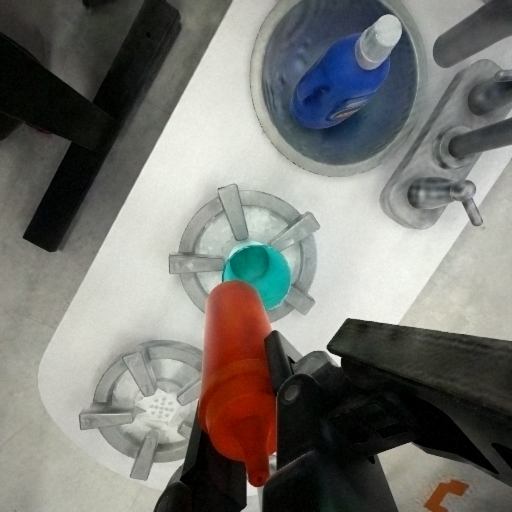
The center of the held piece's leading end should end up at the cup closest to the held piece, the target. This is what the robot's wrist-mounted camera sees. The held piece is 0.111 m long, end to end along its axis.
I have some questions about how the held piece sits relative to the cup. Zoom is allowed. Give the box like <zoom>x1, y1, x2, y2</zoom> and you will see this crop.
<zoom>60, 212, 360, 512</zoom>
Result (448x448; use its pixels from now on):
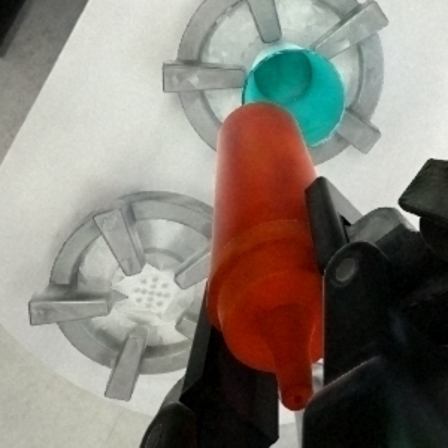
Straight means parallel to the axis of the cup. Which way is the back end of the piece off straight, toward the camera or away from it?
Away from the camera, by 3.8°.
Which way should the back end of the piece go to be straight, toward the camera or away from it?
Toward the camera, by 3.8°.
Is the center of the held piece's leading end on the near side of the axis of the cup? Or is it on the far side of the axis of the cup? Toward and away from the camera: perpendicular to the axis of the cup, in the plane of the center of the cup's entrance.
Far side
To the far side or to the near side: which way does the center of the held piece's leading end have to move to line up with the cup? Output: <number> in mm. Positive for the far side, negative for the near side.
-10
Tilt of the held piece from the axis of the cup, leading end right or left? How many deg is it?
0.5° left
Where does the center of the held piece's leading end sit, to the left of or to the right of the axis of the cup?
Left
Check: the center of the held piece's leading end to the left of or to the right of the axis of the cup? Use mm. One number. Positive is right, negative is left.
-19
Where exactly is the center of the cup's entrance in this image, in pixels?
(294, 100)
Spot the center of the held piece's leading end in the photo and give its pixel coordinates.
(259, 139)
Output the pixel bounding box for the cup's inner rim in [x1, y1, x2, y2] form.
[245, 51, 343, 147]
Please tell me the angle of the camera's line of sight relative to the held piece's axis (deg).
23.8
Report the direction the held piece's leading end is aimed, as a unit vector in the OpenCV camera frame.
[-0.12, -0.23, 0.96]
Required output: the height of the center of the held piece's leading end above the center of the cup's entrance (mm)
14
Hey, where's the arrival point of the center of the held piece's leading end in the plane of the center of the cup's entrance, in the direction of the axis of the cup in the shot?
(259, 129)
